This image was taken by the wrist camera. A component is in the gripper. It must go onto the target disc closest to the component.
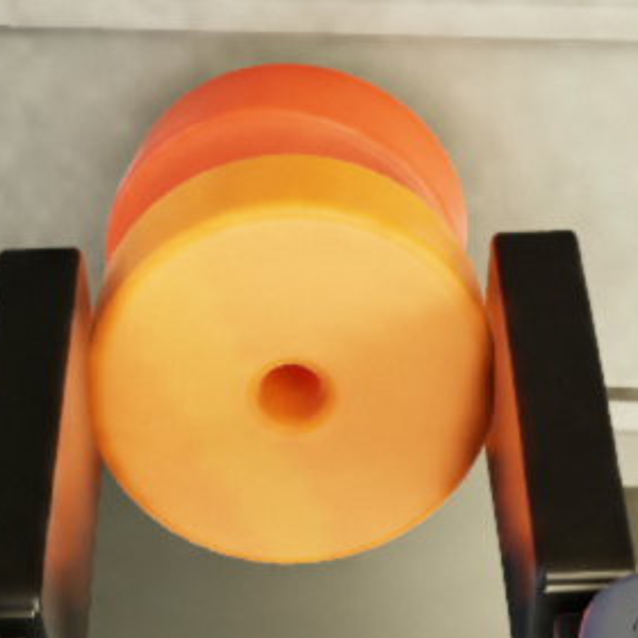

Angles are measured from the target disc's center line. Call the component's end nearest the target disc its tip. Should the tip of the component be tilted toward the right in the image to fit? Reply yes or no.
yes
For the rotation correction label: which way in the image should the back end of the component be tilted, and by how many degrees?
Left, 7°
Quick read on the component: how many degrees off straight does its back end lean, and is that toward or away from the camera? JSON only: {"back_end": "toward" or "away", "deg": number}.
{"back_end": "toward", "deg": 6}
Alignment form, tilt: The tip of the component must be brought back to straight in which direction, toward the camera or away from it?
The tip must be brought back 6° toward the camera.
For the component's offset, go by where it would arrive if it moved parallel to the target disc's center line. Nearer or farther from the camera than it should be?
nearer
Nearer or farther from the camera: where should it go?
farther
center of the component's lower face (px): (288,332)
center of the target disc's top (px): (278,277)
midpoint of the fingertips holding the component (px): (289,327)
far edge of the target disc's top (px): (242,422)
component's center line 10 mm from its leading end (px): (290,388)
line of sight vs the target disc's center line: 30°
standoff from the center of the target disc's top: 13 mm
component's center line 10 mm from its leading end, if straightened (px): (273,394)
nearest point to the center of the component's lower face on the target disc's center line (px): (260,347)
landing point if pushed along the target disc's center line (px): (305,263)
